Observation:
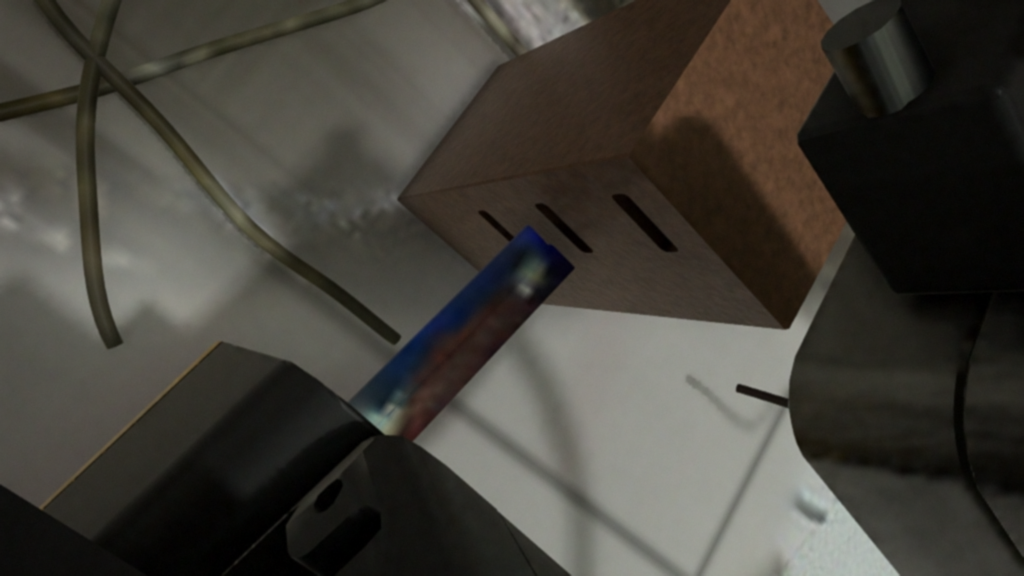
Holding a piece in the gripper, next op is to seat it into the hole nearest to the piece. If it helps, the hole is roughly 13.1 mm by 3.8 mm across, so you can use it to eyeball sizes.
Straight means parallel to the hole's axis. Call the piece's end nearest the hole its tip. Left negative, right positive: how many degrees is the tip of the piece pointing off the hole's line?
10°

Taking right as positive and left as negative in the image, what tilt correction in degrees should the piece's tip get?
-10°

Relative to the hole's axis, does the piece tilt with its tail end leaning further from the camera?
yes

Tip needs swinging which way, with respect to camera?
Away from the camera.

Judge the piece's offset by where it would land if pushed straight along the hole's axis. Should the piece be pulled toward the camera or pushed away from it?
pulled

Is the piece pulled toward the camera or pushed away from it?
pushed

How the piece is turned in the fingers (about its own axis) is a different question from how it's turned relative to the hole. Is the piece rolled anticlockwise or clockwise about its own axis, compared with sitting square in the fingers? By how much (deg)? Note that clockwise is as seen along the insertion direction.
7° anticlockwise

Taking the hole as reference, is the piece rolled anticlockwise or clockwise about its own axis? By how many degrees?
8° anticlockwise
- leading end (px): (552, 245)
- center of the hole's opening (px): (564, 228)
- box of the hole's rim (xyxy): [532, 202, 595, 253]
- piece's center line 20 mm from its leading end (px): (470, 330)
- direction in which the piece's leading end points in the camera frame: [0.69, -0.72, 0.08]
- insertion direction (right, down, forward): [0.54, -0.80, 0.27]
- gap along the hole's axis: 2.9 mm
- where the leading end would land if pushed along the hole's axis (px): (561, 232)
